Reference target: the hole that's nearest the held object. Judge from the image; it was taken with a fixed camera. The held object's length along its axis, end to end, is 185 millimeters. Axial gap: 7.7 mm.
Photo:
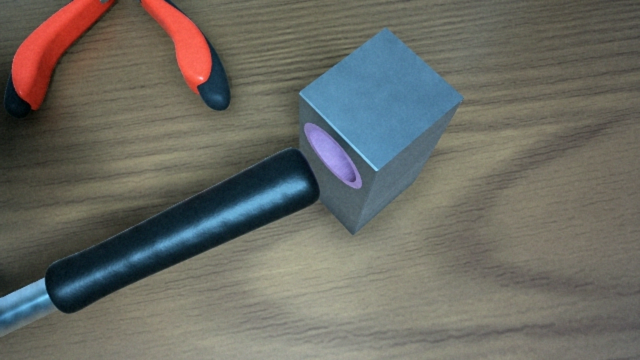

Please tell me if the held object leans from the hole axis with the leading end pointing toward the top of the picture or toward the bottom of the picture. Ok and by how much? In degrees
14° down
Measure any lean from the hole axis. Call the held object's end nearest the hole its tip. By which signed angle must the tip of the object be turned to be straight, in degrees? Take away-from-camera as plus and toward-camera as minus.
+12°
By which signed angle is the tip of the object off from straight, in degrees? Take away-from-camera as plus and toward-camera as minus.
-12°
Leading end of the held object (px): (312, 170)
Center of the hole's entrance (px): (332, 156)
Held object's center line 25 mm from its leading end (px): (238, 205)
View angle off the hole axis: 72°
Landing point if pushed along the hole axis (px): (330, 155)
